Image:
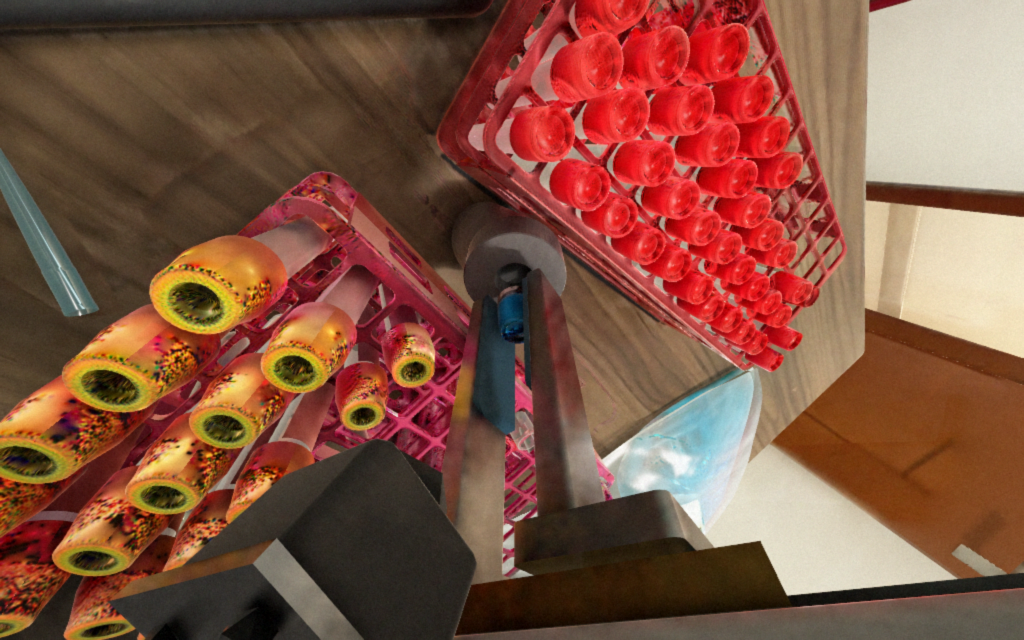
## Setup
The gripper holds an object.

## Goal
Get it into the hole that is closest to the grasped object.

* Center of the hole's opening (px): [514, 280]
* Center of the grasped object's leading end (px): [516, 300]
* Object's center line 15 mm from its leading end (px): [518, 325]
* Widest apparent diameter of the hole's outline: 41 px
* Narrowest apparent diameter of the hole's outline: 34 px
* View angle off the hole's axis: 34°
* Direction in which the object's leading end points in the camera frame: [-0.03, -0.69, 0.72]
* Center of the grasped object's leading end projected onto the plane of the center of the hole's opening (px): [516, 283]
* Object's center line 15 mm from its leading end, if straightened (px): [517, 324]

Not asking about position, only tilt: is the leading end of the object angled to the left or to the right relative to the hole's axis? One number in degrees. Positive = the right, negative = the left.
-2

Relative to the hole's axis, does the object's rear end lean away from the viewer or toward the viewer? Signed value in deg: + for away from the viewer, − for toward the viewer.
3

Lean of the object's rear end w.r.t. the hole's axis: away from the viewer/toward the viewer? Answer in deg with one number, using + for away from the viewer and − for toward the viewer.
3

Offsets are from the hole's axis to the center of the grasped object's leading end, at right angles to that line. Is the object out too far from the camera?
Yes
